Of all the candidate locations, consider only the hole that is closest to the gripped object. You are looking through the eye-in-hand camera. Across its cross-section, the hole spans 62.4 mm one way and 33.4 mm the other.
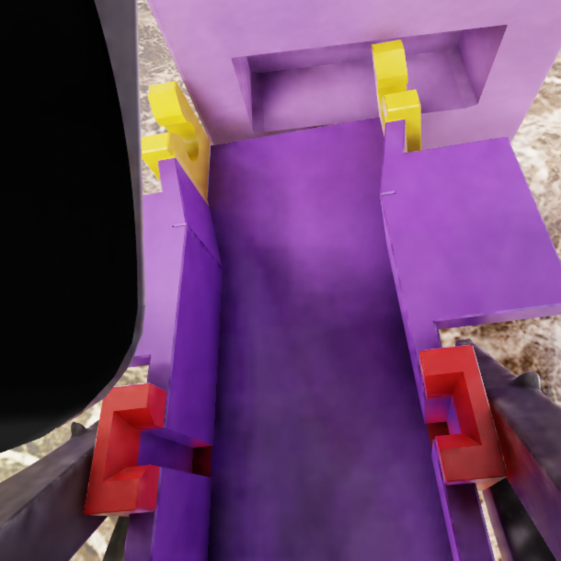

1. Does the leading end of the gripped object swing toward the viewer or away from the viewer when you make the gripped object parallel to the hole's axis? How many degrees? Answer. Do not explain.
5.8° toward

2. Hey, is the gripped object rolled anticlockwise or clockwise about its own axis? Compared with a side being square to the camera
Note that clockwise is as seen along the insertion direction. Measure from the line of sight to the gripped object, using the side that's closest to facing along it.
Anticlockwise

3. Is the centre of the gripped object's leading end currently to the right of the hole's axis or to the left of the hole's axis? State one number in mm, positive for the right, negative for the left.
-21

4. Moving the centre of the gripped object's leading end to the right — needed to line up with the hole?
Yes

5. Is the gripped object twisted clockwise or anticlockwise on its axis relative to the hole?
Anticlockwise

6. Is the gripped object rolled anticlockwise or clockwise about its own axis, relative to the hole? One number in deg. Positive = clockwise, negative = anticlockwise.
-5.8

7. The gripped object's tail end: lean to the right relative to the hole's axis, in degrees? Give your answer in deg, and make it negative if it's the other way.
-0.5

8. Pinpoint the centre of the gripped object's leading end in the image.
(285, 102)

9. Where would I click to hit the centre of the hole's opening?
(366, 84)

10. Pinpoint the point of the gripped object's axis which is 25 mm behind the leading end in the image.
(290, 192)

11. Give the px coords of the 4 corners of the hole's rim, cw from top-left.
(230, 57), (507, 24), (476, 107), (253, 133)

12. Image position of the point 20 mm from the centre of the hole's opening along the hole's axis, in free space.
(381, 155)

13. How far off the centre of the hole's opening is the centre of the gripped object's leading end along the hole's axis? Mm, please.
3 mm

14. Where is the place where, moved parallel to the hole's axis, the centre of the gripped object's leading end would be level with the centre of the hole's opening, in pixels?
(284, 91)

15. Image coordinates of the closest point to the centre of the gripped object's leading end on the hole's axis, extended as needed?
(368, 96)
